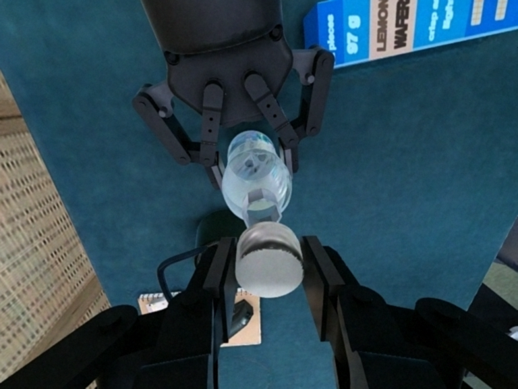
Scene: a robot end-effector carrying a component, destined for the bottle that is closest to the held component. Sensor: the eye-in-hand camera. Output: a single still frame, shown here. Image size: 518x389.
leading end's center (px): (267, 245)
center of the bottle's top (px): (262, 216)
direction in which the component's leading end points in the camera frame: [-0.02, -0.45, 0.89]
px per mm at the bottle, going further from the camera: 1.4
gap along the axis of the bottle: 31.5 mm
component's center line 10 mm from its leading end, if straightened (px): (270, 259)
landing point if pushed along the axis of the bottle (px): (262, 214)
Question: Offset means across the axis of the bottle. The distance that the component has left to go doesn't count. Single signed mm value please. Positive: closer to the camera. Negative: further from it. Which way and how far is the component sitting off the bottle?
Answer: 1.6
